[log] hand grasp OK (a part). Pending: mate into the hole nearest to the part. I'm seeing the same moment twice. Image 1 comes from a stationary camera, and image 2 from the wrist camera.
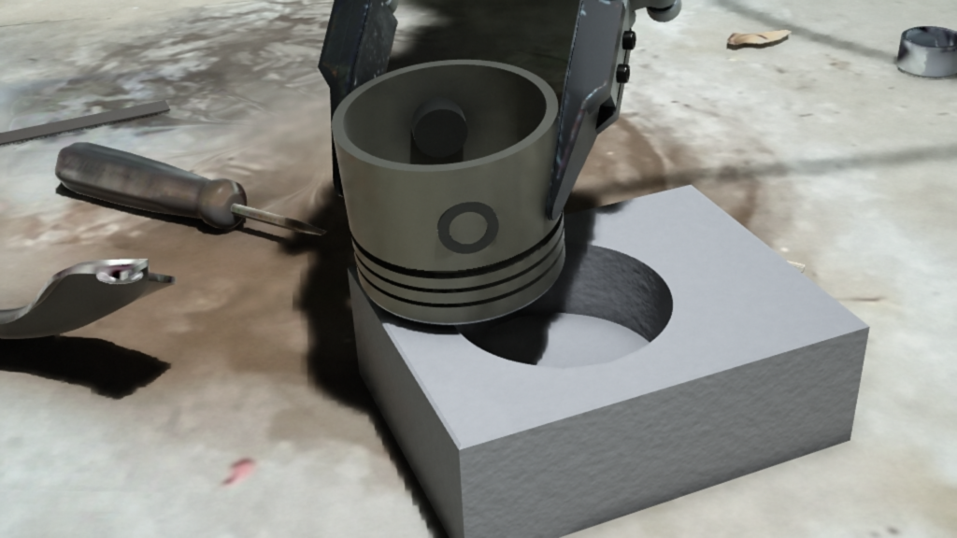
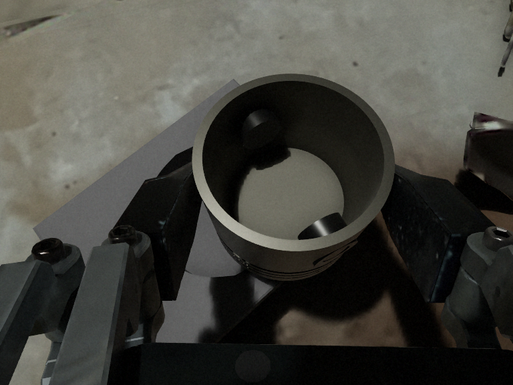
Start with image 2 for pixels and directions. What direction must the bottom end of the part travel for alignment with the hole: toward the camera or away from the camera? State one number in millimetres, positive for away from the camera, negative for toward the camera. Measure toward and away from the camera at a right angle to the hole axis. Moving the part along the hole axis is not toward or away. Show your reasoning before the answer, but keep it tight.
Image 2: bottom at [284, 209], hole at [215, 205]
Image 1: bottom at [461, 260], hole at [559, 299]
Let g be the gap along the axis, d the offset away from image 2's camera, and s the offset to the right in image 2
s ≈ 29.4 mm
In image 2 it looks -16.0 mm out along the axis: 0.32 g + 0.91 d - 0.27 s = -16.0
In image 1 it looks 11.6 mm out along the axis: 0.83 g - 0.55 d + 0.02 s = 11.6
Solving: g = 6.0 mm, d = -11.0 mm
So: 11.0
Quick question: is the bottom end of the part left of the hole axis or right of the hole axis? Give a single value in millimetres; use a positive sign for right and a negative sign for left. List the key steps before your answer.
Bottom at [284, 209], hole at [215, 205]
Gap along the axis ≈ 5.9 mm
Pushed straight in, it lands at [283, 213]
Its miss has a component of 64.3 px right
Scale that way ≈ 2.19 px/mm
Offset = 64.3 / 2.19 = 29.4 mm
So: 29.4
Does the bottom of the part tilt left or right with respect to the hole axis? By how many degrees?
2 deg left
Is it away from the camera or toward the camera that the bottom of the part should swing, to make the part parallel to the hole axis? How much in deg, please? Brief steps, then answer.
If it were straight, the part would be seen about 15° from end-on
It's seen about 21° from end-on
Its top leans 21 - 15 = 6° away from the camera, so its bottom points toward the camera
So: 6 deg away
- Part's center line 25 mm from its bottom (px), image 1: [453, 189]
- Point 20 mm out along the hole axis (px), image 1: [559, 239]
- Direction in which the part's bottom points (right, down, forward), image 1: [0.08, 0.80, 0.59]
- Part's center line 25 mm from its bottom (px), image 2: [287, 186]
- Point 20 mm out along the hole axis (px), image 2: [208, 191]
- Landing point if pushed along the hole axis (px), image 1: [462, 277]
